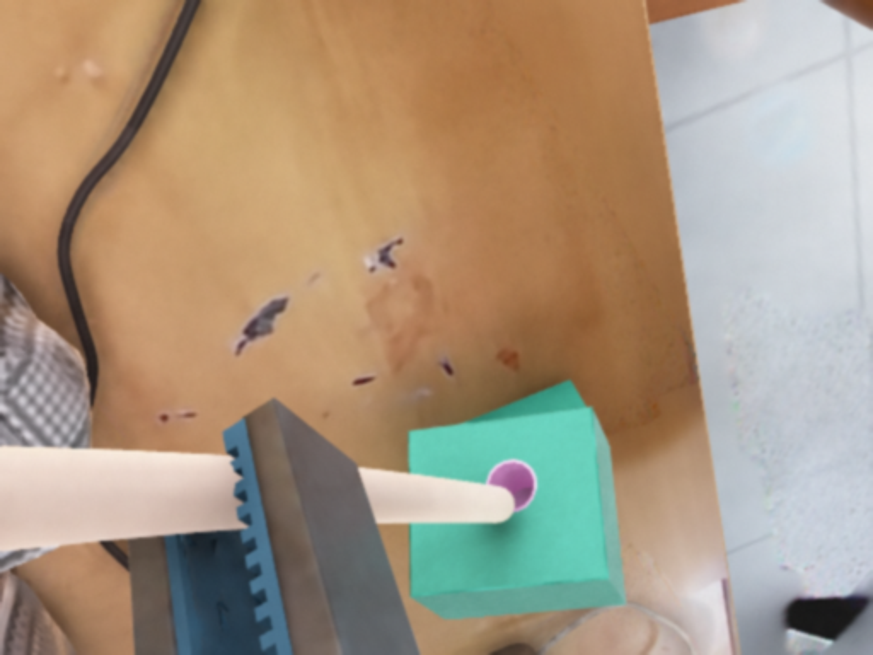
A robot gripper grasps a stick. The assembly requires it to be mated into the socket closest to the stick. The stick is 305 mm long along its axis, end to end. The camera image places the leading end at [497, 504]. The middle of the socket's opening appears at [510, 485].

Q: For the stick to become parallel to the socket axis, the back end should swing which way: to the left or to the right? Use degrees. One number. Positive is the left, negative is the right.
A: -1

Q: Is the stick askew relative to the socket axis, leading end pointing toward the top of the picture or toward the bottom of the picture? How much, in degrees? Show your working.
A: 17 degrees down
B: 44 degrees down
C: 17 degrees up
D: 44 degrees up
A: Leading end at [497, 504]
50 mm back along its center line: [449, 506]
If it were straight, that would be at [450, 450]
The difference has a component of 53.5 px toward the bottom of the picture
At about 3.75 px/mm, that's 53.5 / 3.75 = 14.3 mm
Its back end leans asin(14.3 / 50) = 17° that way, so its leading end points toward the top of the picture
Answer: C

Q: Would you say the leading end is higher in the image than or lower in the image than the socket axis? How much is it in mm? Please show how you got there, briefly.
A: Leading end at [497, 504], socket at [510, 485]
Gap along the axis ≈ 11.0 mm
Pushed straight in, it lands at [505, 514]
Its miss has a component of 27.9 px toward the bottom of the picture
Scale that way ≈ 3.12 px/mm
Offset = 27.9 / 3.12 = 8.9 mm
Answer: 8.9 mm lower
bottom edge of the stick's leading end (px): [498, 522]
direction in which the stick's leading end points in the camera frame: [0.30, 0.15, 0.94]
